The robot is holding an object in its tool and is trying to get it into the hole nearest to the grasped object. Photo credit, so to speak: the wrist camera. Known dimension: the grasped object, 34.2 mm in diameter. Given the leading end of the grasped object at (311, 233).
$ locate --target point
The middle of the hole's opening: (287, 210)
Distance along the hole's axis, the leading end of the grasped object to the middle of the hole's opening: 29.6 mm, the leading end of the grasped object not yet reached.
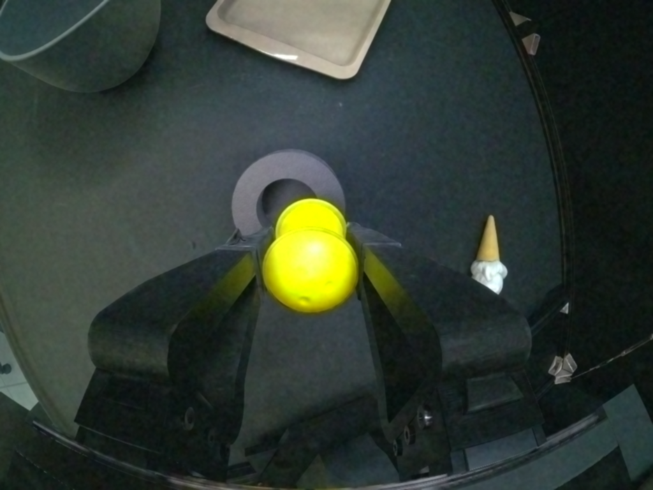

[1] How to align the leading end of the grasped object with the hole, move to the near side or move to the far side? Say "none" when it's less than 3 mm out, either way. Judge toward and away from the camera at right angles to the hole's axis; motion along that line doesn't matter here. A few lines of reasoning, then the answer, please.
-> Leading end at (311, 233), hole at (287, 210)
Gap along the axis ≈ 29.6 mm
Pushed straight in, it lands at (311, 216)
Its miss has a component of 2.2 px to the far side
Scale that way ≈ 1.68 px/mm
Offset = 2.2 / 1.68 = 1.3 mm
Answer: none

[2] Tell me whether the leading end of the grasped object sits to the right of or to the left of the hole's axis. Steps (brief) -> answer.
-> Leading end at (311, 233), hole at (287, 210)
Gap along the axis ≈ 29.6 mm
Pushed straight in, it lands at (311, 216)
Its miss has a component of 24.6 px right
Scale that way ≈ 1.75 px/mm
Offset = 24.6 / 1.75 = 14.1 mm
Answer: Right

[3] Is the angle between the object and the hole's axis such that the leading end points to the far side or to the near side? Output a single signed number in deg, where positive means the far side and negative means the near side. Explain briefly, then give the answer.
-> Leading end at (311, 233)
30 mm back along its center line: (310, 260)
If it were straight, that would be at (311, 260)
The difference has a component of 0.6 px to the near side
At about 2.41 px/mm, that's 0.6 / 2.41 = 0.2 mm
Its rear end leans asin(0.2 / 30) = 0° that way
Answer: 0

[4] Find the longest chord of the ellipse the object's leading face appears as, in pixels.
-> 72 px

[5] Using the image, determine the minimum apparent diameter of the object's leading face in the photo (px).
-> 68 px

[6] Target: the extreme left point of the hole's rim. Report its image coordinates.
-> (256, 205)

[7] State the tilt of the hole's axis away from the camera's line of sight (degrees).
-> 16°

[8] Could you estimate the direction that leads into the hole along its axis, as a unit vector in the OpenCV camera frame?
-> [-0.05, -0.38, 0.92]

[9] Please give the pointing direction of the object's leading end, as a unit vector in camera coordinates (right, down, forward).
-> [-0.04, -0.37, 0.93]

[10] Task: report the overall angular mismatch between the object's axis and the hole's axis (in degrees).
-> 1°
